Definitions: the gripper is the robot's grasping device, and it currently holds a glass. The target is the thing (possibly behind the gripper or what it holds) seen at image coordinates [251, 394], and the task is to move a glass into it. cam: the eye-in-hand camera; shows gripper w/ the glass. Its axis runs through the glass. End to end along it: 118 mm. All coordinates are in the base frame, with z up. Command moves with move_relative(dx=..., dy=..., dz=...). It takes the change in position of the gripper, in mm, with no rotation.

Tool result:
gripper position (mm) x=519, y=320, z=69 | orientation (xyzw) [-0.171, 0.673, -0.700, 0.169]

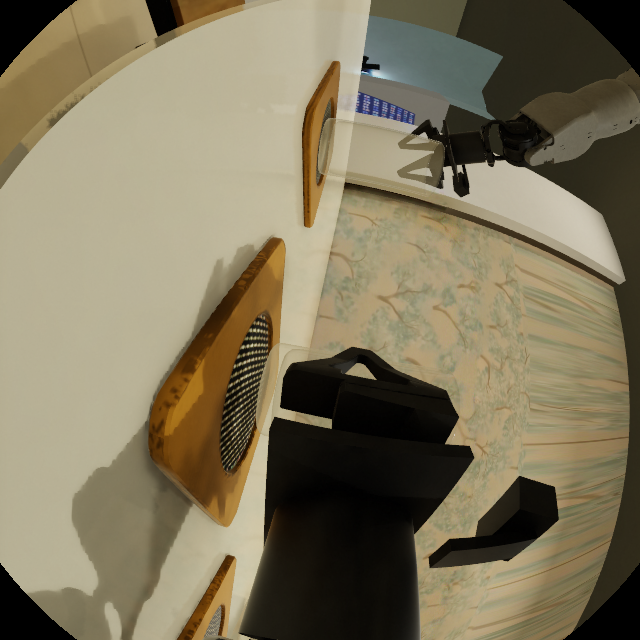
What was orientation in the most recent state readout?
[-0.171, 0.673, -0.700, 0.169]

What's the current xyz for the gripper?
x=519, y=320, z=69

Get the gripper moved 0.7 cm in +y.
move_relative(dx=0, dy=7, dz=0)
